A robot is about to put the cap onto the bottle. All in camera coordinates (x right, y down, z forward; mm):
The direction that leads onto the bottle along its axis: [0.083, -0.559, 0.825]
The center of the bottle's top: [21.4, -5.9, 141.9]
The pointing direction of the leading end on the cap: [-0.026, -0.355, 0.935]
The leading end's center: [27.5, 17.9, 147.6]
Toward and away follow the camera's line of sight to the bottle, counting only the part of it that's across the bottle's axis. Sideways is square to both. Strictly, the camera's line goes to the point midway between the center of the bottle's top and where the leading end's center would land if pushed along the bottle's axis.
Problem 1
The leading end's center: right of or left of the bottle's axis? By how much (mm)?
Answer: right, 3 mm

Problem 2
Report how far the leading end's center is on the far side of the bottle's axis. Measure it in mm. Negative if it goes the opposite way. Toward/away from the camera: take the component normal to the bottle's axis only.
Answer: 24

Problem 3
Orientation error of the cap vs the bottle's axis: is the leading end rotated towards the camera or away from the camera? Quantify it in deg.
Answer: away, 12°

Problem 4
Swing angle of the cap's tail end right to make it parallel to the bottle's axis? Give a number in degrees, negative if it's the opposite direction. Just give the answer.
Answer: -8
